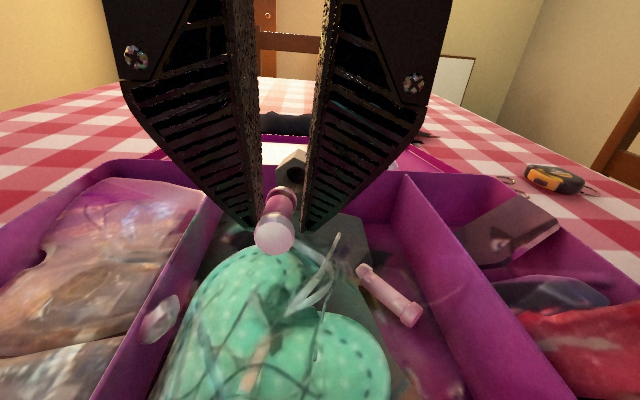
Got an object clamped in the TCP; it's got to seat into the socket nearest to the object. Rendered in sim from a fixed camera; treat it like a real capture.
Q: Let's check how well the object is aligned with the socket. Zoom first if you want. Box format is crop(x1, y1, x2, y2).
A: crop(240, 160, 340, 260)
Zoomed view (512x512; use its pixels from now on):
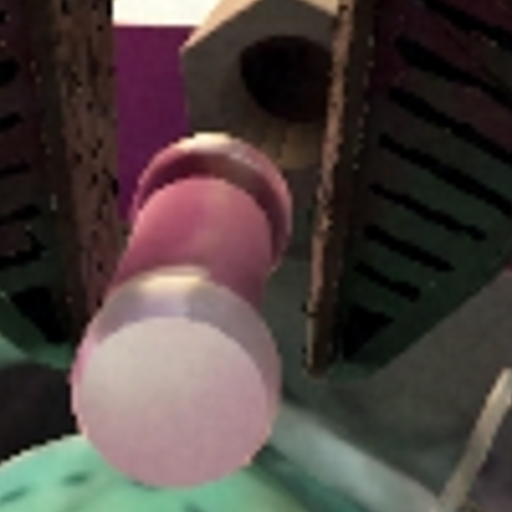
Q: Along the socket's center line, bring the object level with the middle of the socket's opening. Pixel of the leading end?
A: (252, 116)
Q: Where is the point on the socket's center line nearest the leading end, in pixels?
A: (259, 187)
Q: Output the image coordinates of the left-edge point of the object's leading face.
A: (138, 205)
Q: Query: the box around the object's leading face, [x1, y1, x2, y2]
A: [139, 131, 291, 276]
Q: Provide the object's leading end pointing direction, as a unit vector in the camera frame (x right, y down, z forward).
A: [-0.01, -0.30, 0.95]
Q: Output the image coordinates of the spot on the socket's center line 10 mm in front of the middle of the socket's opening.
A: (279, 125)
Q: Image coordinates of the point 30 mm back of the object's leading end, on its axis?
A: (159, 352)
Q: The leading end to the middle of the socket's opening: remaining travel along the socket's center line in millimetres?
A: Can't tell exactly from nearly end-on: roughly 29 to 44 mm. A side view would settle it.
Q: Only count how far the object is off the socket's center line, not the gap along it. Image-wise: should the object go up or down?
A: Up
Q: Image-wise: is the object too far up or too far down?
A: Too far down
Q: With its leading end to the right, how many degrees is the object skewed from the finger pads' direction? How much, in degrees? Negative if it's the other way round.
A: +3
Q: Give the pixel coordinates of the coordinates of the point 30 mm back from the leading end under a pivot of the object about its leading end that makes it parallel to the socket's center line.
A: (157, 343)
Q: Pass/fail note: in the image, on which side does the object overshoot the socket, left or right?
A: Left
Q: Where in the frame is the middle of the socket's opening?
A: (287, 102)
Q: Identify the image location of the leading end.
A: (215, 205)
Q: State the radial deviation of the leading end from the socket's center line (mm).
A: 3.9 mm
